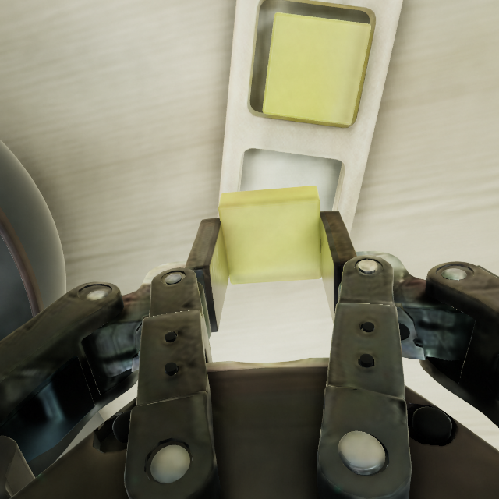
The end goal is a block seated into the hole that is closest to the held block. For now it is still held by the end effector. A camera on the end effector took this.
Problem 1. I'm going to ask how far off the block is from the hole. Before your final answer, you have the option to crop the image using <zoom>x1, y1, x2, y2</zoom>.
<zoom>160, 100, 400, 340</zoom>
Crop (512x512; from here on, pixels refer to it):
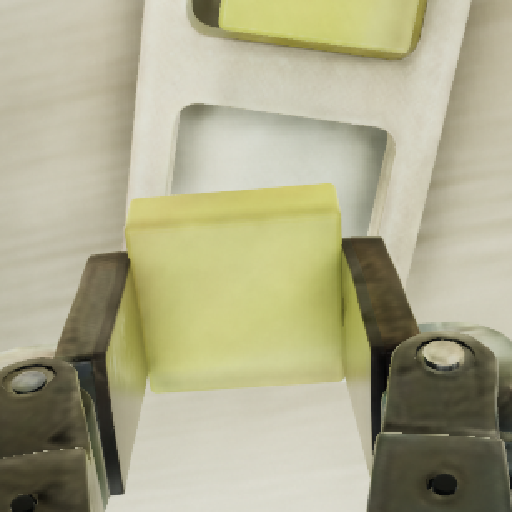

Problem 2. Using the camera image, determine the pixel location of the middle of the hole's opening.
(270, 220)

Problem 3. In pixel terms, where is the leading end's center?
(239, 274)

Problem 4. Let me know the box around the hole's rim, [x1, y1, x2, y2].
[153, 99, 400, 332]

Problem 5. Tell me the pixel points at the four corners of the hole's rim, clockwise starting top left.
(175, 99), (400, 130), (358, 332), (153, 303)

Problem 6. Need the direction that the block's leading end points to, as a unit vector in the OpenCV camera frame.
[0.04, -0.56, 0.83]

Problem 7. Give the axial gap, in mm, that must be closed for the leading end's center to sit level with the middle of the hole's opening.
20 mm

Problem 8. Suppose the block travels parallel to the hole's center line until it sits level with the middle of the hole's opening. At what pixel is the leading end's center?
(243, 235)

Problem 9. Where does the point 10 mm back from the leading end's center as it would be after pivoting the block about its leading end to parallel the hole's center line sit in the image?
(236, 297)

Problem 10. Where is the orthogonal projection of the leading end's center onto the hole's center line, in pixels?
(269, 258)

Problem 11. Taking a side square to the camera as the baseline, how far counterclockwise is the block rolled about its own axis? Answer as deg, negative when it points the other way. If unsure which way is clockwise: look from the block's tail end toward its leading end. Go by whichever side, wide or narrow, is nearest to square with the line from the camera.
4

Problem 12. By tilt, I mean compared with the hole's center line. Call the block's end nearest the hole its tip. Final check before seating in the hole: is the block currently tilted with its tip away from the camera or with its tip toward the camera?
It is tilted with its tip 10° toward the camera.

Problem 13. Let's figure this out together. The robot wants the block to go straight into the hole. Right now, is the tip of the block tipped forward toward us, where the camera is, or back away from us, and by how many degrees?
Forward toward us, 10 degrees.

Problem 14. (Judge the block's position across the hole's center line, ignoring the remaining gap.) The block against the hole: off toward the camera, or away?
away

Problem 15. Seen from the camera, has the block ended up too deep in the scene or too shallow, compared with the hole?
Too deep

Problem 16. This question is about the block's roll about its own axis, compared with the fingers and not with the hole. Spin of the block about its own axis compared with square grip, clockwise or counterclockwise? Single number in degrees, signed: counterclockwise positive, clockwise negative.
1

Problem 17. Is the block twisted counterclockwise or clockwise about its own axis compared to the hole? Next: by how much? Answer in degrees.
12 deg counterclockwise

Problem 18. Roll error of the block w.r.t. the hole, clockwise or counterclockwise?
Counterclockwise
